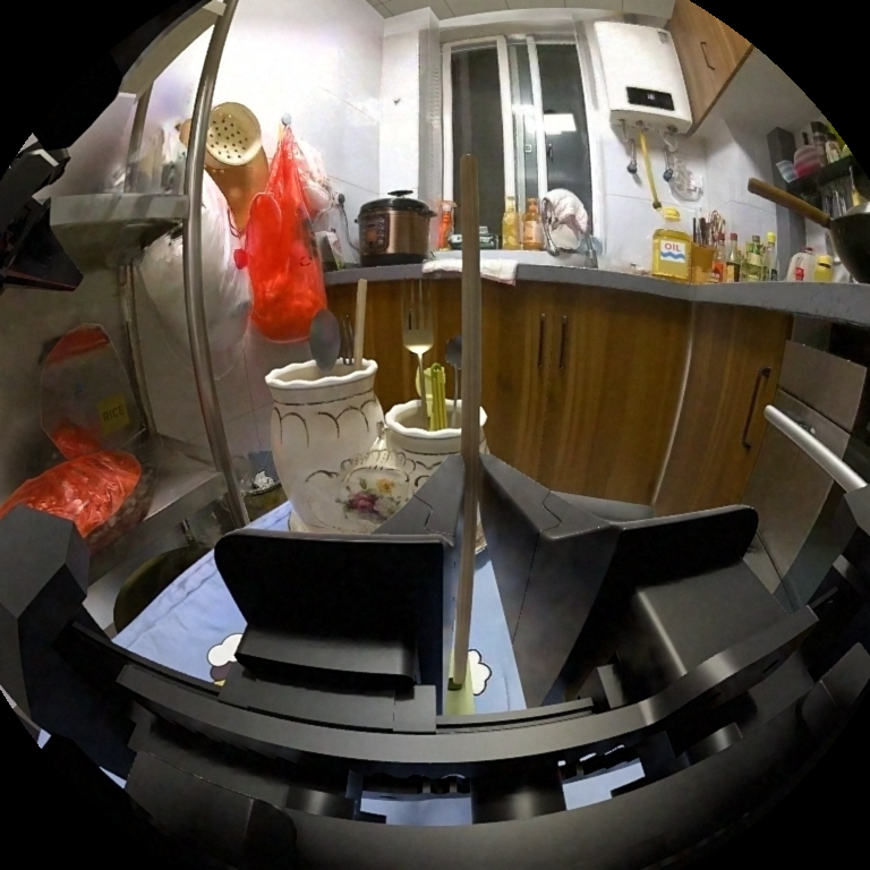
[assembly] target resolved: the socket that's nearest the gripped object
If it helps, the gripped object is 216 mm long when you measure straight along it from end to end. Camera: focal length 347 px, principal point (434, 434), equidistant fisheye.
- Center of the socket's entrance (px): (454, 684)
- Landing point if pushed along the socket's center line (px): (459, 681)

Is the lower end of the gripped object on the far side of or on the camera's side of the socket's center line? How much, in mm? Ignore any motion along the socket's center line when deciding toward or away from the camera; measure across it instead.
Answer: 2 mm to the far side

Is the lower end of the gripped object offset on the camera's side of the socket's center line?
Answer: No
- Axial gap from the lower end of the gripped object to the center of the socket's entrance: 2 mm

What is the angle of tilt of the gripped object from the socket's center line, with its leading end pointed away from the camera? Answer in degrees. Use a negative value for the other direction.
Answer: -4
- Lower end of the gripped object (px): (459, 679)
